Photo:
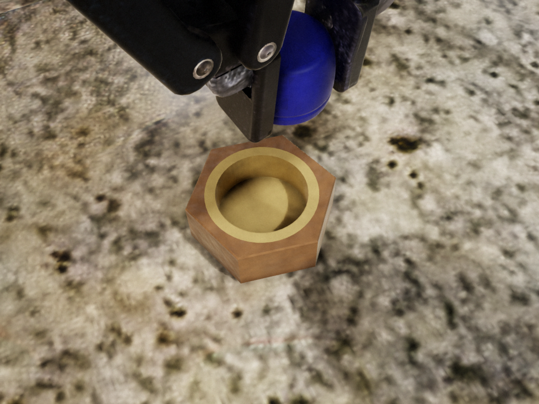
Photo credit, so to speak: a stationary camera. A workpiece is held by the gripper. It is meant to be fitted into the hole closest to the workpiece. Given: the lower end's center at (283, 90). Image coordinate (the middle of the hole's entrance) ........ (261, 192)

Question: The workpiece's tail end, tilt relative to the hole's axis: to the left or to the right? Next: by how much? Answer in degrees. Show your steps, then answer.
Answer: Lower end at (283, 90)
20 mm back along its center line: (287, 46)
If it were straight, that would be at (283, 43)
The difference has a component of 3.4 px to the right
At about 3.37 px/mm, that's 3.4 / 3.37 = 1.0 mm
Its tail end leans asin(1.0 / 20) = 3° that way, so its lower end points to the left
So: 3° right
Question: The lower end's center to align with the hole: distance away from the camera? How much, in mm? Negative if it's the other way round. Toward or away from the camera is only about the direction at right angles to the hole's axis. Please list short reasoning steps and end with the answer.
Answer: Lower end at (283, 90), hole at (261, 192)
Gap along the axis ≈ 30.8 mm
Pushed straight in, it lands at (283, 149)
Its miss has a component of 43.0 px further from the camera
Scale that way ≈ 2.25 px/mm
Offset = 43.0 / 2.25 = 19.1 mm
So: -19.1
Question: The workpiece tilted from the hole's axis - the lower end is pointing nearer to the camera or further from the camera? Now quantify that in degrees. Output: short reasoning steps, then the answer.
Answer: If it were straight, the workpiece would be seen about 43° from end-on
It's seen about 40° from end-on
Its tail end leans 43 - 40 = 3° nearer to the camera, so its lower end points further from the camera
So: 3° further
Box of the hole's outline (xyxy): [215, 155, 308, 232]
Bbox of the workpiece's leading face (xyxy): [237, 55, 329, 128]
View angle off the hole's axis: 34°
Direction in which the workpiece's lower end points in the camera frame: [-0.04, 0.49, 0.87]
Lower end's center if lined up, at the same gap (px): (259, 136)
